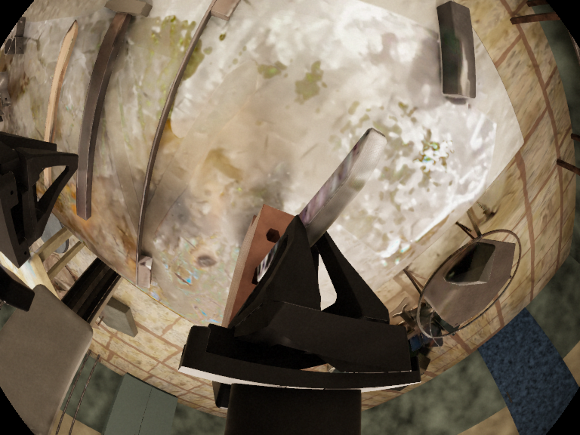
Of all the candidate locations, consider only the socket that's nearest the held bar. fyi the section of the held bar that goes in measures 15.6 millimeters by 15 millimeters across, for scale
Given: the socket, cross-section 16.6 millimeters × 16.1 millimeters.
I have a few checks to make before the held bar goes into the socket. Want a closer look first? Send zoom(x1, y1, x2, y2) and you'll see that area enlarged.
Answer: zoom(210, 240, 310, 340)
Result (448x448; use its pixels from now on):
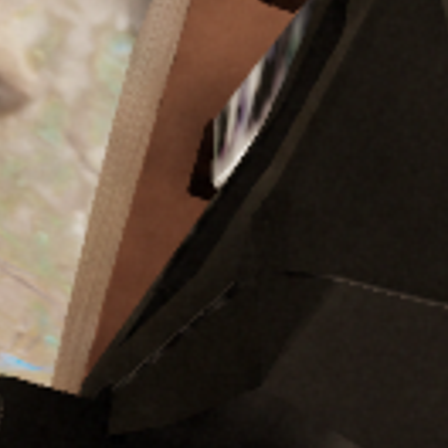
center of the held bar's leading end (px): (247, 159)
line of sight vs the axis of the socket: 21 degrees
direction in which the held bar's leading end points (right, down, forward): [-0.43, 0.59, 0.69]
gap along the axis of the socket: 3.5 mm
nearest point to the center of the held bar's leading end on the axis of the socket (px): (240, 163)
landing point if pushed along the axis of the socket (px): (242, 163)

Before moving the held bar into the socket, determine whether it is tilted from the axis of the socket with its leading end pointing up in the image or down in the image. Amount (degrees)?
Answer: Hard to tell from this view: probably between 3 degrees up and 26 degrees down. I'd look again from closer, or from another side.

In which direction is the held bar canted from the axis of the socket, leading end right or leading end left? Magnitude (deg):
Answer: Can't tell exactly from this view: somewhere between 18 degrees left and 11 degrees right. I'd look again from closer, or from another side.

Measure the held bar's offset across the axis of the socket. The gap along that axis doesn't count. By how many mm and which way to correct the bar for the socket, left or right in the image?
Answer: 1.5 mm left

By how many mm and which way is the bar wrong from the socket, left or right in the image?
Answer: 1.5 mm right

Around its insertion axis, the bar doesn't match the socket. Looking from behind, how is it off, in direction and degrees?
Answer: Counter-clockwise by 11°

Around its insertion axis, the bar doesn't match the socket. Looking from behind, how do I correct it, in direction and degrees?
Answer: Clockwise by 11°
